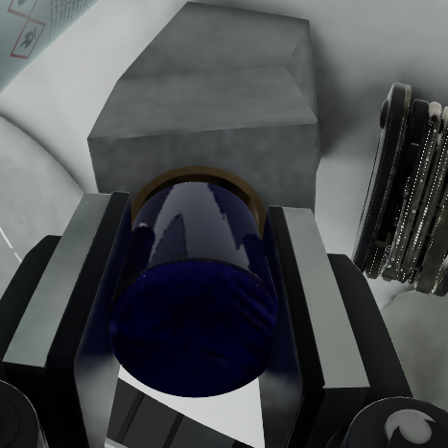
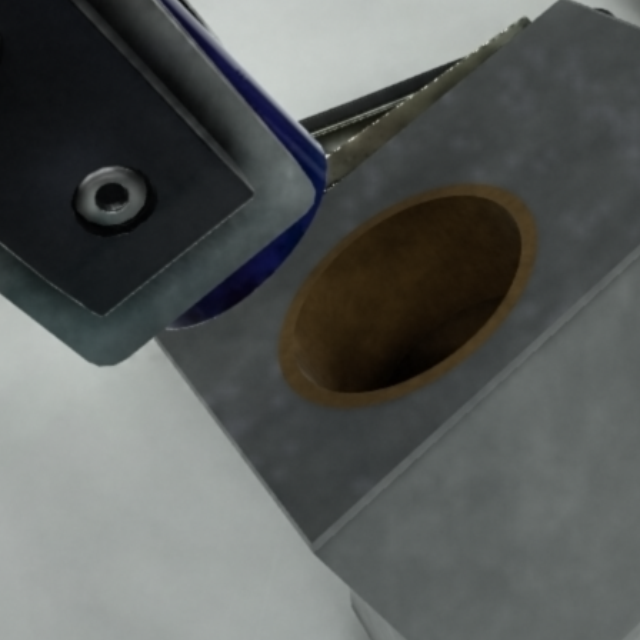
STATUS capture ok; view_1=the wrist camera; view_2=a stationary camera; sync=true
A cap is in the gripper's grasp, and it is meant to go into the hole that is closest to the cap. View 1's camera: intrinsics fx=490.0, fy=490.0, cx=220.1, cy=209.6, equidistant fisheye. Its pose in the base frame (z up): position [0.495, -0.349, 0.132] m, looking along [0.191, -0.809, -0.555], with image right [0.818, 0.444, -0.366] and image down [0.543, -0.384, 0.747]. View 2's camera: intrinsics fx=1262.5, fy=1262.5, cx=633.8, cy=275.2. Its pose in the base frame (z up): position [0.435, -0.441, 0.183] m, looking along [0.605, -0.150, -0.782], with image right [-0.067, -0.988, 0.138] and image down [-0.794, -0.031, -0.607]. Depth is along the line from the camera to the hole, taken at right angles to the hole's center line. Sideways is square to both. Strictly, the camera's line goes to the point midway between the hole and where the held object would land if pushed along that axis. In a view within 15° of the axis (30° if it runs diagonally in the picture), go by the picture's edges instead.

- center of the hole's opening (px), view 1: (197, 228)
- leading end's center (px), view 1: (194, 240)
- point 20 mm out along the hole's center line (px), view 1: (197, 289)
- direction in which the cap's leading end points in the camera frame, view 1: [-0.05, -0.41, 0.91]
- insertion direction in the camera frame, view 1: [-0.04, -0.53, 0.85]
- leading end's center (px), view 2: (233, 229)
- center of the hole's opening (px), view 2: (405, 288)
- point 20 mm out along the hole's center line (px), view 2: (294, 146)
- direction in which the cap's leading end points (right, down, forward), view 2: [0.49, 0.57, 0.66]
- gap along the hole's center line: 17.2 mm
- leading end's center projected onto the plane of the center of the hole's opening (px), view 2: (335, 346)
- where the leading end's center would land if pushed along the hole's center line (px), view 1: (195, 191)
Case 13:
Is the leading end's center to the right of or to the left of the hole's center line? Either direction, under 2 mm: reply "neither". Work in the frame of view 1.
neither
